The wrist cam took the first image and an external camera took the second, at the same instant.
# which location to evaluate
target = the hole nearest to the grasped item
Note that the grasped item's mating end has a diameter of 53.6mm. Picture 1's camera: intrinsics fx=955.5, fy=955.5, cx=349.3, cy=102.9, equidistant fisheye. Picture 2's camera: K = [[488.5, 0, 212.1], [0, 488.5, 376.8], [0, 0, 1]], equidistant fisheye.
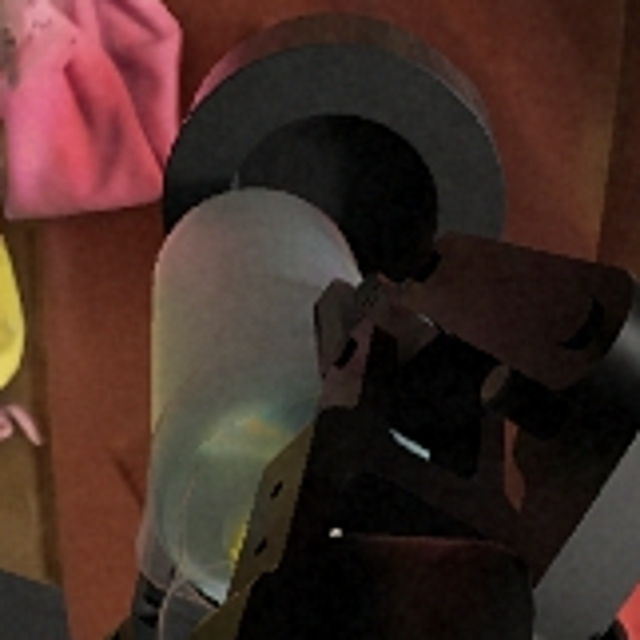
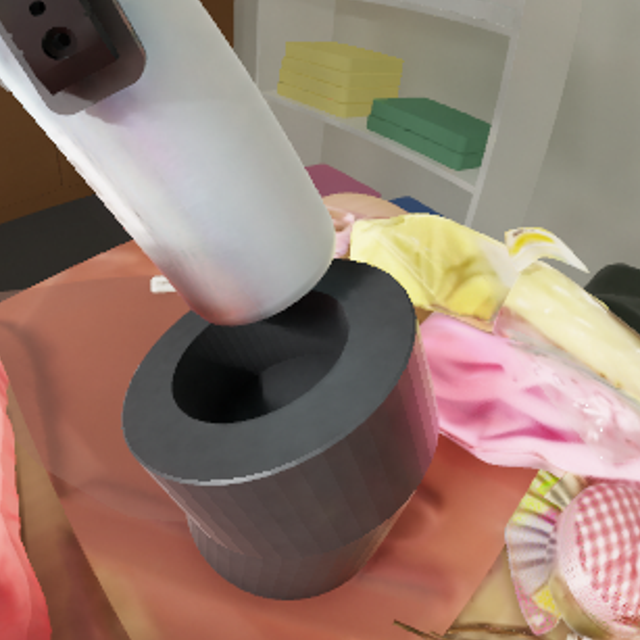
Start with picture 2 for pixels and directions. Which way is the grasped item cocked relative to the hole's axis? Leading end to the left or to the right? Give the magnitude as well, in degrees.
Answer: 6 degrees right
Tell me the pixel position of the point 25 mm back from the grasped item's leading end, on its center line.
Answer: [224, 208]
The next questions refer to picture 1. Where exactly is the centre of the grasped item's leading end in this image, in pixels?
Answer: [253, 278]
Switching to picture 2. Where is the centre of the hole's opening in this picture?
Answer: [256, 348]
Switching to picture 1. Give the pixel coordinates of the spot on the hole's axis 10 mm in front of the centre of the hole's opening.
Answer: [334, 228]
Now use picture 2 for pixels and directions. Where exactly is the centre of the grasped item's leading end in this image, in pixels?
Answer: [263, 267]
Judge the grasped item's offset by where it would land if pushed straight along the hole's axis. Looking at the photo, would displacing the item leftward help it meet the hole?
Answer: Yes
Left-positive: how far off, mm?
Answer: -13.7 mm
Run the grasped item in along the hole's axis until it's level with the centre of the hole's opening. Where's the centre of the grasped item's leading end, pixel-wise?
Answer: [278, 297]
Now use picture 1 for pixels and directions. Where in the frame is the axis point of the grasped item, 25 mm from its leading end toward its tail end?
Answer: [261, 316]
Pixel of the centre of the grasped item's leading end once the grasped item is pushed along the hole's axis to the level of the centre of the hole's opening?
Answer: [257, 257]
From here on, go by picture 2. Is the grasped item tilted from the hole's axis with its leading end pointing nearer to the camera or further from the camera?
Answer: further
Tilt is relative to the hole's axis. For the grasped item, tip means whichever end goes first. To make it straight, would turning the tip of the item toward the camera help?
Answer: Yes
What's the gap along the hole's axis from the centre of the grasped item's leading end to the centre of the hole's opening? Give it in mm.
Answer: 12.5 mm
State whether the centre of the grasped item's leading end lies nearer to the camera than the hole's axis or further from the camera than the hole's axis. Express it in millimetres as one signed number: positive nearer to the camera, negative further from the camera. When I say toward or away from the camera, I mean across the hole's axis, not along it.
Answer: -21.5
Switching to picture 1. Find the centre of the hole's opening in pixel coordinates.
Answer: [333, 214]
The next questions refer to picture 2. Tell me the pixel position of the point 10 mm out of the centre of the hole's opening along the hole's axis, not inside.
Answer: [242, 323]
